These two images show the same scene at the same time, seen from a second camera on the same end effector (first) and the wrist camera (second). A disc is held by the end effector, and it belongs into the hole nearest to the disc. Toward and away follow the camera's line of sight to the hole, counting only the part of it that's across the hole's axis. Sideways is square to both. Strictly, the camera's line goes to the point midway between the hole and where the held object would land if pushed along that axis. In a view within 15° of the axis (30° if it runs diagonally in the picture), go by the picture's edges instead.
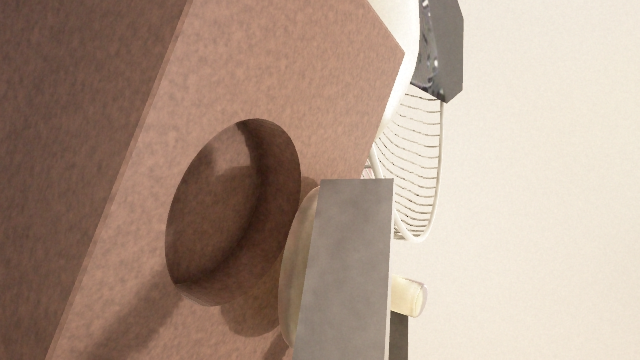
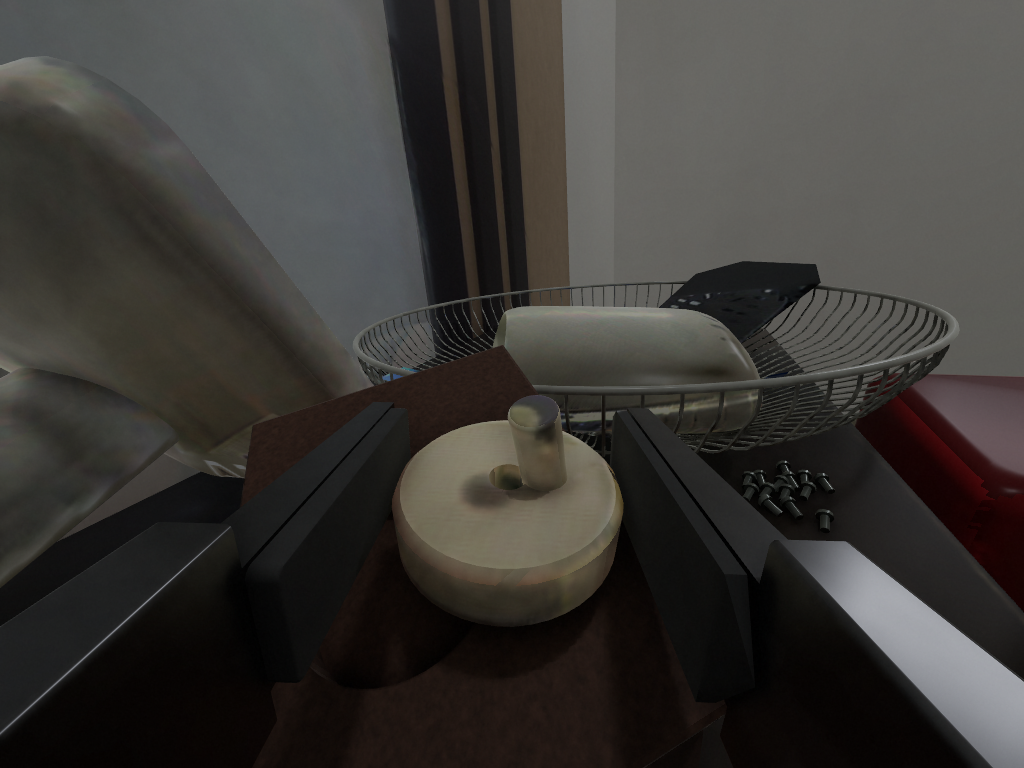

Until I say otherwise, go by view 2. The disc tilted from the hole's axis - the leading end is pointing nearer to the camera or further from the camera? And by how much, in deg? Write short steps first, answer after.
Leading end at (507, 525)
20 mm back along its center line: (508, 441)
If it were straight, that would be at (495, 462)
The difference has a component of 16.6 px further from the camera
At about 4.83 px/mm, that's 16.6 / 4.83 = 3.4 mm
Its back end leans asin(3.4 / 20) = 10° that way, so its leading end points nearer to the camera
Answer: nearer, 10°
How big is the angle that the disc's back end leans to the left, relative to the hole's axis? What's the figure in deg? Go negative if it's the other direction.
-12
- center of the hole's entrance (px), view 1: (242, 214)
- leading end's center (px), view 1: (310, 265)
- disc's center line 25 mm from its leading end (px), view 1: (411, 283)
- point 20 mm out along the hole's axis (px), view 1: (317, 244)
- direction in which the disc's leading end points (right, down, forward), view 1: [-0.94, -0.12, 0.32]
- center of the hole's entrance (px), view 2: (395, 561)
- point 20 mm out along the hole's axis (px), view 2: (361, 509)
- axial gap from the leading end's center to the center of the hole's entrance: 7.3 mm
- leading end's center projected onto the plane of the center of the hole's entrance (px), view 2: (511, 543)
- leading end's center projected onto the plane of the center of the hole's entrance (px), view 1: (287, 255)
